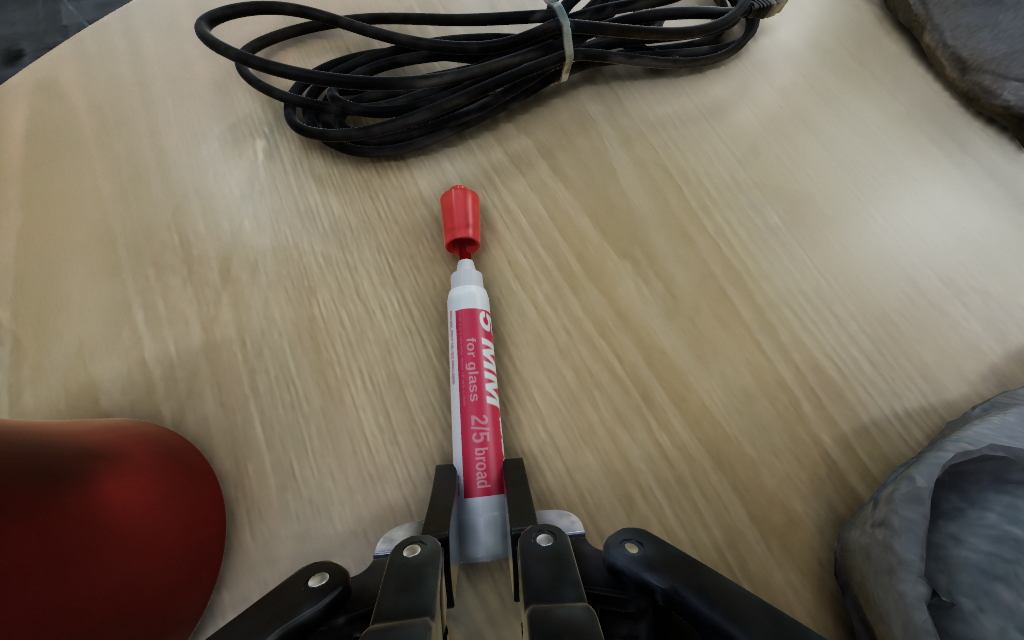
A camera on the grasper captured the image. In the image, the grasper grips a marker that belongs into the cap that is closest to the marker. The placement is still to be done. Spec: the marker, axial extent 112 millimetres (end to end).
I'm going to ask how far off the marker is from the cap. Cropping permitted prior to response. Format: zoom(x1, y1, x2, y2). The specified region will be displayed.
zoom(400, 210, 500, 310)
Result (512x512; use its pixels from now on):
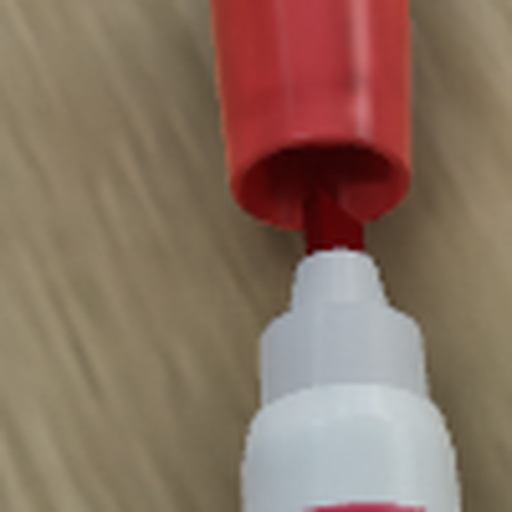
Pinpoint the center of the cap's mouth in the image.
(320, 187)
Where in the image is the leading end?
(323, 198)
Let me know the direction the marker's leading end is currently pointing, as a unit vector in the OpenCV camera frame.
[-0.10, -0.92, 0.37]
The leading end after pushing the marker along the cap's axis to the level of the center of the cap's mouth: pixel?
(321, 172)
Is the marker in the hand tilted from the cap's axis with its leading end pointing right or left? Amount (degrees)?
left, 0.2°
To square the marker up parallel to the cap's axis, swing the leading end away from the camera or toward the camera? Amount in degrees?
toward, 0.9°
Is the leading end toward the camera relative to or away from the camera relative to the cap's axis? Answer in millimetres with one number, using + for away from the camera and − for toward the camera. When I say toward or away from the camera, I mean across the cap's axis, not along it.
-2
